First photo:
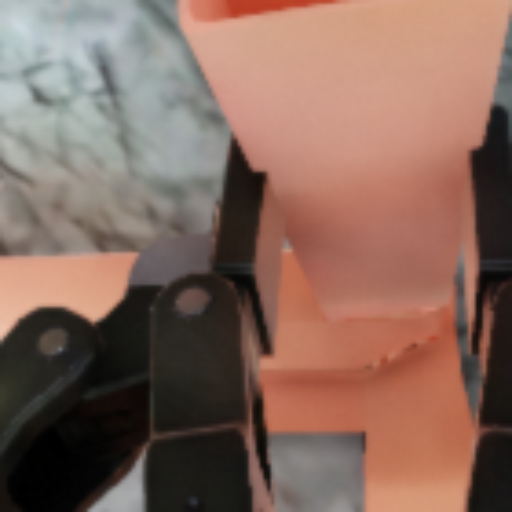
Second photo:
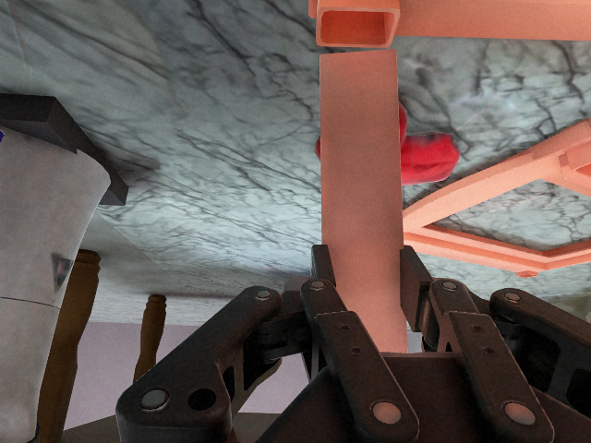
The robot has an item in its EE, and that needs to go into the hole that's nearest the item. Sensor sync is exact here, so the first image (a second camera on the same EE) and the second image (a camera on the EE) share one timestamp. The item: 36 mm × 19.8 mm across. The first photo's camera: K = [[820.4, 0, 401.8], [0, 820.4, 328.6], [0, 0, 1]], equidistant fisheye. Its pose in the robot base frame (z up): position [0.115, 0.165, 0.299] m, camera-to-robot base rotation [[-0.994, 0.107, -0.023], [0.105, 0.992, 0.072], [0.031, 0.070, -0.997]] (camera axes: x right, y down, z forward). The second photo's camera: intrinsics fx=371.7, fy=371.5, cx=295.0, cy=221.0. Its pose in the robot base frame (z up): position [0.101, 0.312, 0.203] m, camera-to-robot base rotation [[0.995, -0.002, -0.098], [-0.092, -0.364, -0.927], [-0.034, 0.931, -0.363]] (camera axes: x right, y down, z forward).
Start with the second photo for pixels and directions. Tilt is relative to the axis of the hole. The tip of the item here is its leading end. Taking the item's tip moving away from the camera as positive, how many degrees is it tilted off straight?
-15°

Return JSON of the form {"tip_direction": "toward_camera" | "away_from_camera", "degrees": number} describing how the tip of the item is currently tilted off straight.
{"tip_direction": "toward_camera", "degrees": 15}

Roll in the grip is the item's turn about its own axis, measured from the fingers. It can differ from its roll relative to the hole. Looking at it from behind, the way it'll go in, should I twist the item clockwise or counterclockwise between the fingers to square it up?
clockwise

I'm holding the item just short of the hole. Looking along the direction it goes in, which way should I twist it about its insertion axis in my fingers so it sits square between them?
Clockwise

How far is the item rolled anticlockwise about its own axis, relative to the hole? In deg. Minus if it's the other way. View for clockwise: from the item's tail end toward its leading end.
+7

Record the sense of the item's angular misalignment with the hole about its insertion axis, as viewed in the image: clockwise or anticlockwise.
anticlockwise
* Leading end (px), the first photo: [383, 280]
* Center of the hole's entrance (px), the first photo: [382, 280]
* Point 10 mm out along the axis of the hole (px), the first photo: [382, 281]
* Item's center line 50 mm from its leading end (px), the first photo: [377, 228]
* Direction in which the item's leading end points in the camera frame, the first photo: [0.01, 0.18, 0.98]
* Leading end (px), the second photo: [356, 63]
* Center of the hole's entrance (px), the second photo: [356, 28]
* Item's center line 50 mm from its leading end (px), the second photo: [359, 161]
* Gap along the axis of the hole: 22.5 mm
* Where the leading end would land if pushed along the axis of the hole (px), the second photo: [355, 29]
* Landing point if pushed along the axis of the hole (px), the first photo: [383, 279]

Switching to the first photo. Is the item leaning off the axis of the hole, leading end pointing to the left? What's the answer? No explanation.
No

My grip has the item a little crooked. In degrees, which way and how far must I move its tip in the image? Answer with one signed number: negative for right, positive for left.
2°

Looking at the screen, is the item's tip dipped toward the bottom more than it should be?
Yes

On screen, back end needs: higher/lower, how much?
Lower, 14°
